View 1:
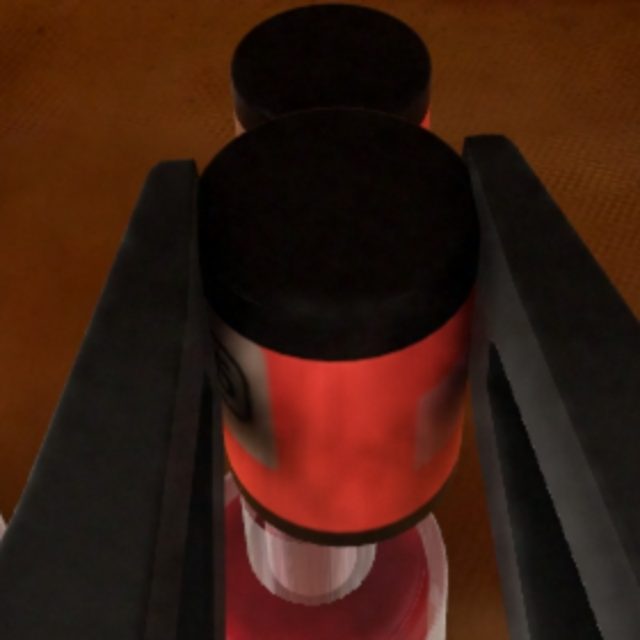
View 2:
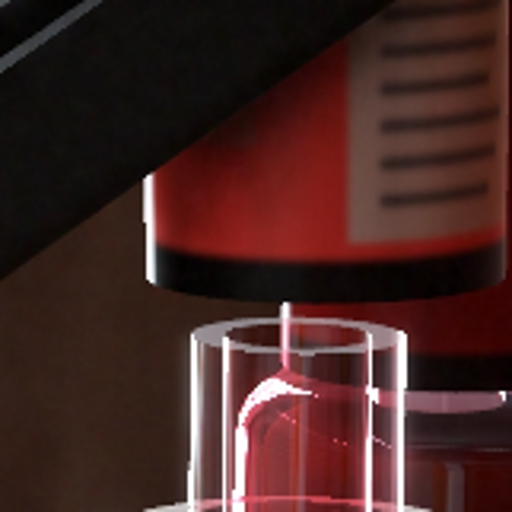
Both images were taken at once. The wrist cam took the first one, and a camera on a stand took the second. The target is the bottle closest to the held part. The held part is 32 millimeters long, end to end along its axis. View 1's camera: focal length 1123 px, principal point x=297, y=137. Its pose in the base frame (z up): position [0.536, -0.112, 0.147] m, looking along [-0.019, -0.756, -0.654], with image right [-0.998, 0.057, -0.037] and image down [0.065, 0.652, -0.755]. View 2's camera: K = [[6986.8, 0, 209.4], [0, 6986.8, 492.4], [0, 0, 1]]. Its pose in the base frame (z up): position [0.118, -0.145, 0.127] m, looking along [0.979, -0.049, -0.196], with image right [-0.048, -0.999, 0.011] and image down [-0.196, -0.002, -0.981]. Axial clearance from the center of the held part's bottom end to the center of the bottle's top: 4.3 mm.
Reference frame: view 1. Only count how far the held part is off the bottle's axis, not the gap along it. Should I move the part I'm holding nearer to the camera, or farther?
I should move it nearer.
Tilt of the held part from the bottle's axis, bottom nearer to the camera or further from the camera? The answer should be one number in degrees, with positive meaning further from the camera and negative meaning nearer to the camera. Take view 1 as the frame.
1
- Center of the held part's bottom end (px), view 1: x=342, y=438
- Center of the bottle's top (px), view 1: x=308, y=479
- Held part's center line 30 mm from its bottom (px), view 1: x=335, y=213
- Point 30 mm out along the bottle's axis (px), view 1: x=296, y=263
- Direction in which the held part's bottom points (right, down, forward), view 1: [0.05, 0.74, 0.67]
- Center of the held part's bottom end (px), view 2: x=326, y=275
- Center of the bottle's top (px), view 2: x=298, y=335
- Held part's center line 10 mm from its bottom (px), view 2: x=325, y=110
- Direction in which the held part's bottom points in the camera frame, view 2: [0.01, 0.98, 0.19]
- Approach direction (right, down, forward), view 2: [-0.01, 0.98, 0.20]
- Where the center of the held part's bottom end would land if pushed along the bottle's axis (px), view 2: x=325, y=345
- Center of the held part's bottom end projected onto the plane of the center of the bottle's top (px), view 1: x=343, y=464
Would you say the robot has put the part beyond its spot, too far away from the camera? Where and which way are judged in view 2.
No
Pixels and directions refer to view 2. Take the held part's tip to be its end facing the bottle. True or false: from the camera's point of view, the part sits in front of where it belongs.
True
